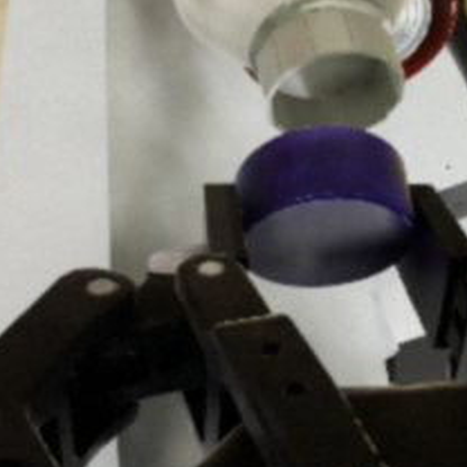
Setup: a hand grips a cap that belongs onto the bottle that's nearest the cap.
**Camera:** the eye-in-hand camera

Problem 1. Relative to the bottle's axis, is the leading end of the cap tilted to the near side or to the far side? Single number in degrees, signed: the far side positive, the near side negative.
3.6

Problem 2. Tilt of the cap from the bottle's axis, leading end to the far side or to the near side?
Far side

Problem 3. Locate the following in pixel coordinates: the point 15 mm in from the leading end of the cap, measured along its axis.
x=324, y=237

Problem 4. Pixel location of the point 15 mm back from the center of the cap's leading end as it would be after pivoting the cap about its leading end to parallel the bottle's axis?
x=330, y=237

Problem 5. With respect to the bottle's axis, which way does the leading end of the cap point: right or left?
Right

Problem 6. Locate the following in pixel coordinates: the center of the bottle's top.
x=335, y=99

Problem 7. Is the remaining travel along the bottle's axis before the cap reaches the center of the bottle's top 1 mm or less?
No

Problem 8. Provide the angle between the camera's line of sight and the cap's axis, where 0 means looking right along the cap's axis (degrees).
55.6°

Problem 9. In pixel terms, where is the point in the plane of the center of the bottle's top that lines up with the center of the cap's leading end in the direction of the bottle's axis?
x=301, y=105

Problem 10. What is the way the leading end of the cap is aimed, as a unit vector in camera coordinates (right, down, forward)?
[0.02, -0.79, 0.62]

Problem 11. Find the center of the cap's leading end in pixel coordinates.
x=318, y=181
